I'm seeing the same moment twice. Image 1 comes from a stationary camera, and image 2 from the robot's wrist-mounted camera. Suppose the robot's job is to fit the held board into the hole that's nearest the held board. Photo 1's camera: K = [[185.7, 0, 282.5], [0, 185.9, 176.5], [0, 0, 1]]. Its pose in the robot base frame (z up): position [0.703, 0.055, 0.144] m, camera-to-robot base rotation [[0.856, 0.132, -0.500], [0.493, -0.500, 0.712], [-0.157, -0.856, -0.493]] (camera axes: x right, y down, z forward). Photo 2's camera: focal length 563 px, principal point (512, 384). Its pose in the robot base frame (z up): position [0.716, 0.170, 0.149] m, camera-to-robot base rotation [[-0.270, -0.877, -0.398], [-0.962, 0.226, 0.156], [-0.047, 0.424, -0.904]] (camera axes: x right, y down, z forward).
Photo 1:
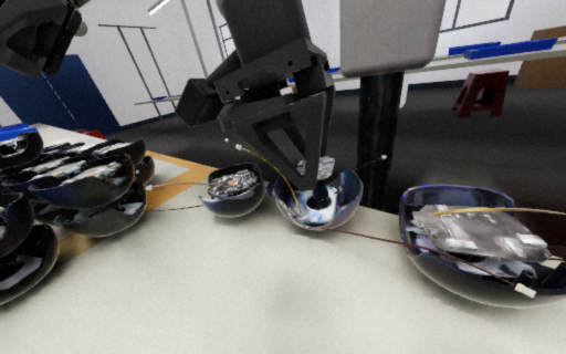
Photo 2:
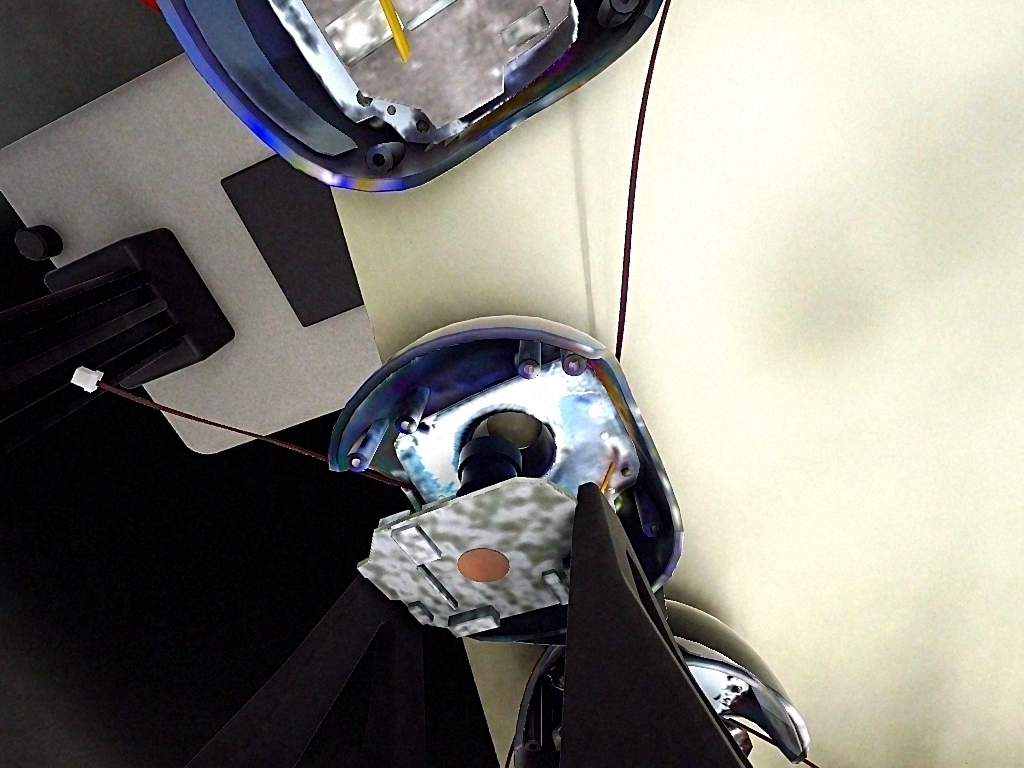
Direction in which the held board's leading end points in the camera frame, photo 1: [0.29, 0.87, 0.39]
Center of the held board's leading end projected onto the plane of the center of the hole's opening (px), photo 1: (321, 199)
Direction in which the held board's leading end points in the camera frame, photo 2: [0.02, -0.57, 0.82]
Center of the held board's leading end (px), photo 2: (491, 458)
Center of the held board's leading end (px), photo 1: (321, 195)
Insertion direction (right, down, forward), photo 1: [0.16, 0.86, 0.49]
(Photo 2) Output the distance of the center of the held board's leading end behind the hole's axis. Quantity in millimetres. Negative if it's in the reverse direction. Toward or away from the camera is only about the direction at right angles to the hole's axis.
-0.5
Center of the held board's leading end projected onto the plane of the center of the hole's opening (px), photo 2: (492, 447)
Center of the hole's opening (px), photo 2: (512, 451)
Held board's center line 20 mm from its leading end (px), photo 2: (486, 517)
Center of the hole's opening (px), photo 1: (317, 202)
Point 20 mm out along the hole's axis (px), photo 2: (508, 496)
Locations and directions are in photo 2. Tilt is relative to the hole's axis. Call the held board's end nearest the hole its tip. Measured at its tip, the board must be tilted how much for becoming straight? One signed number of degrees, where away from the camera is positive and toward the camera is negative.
+10°
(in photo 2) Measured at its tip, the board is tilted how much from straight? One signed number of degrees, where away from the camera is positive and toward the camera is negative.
-10°
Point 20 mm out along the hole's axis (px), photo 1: (316, 186)
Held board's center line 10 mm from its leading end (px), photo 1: (319, 187)
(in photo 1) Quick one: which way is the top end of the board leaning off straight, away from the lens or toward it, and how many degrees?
Away from the lens, 5°
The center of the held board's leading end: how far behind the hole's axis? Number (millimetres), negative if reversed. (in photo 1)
+3.5
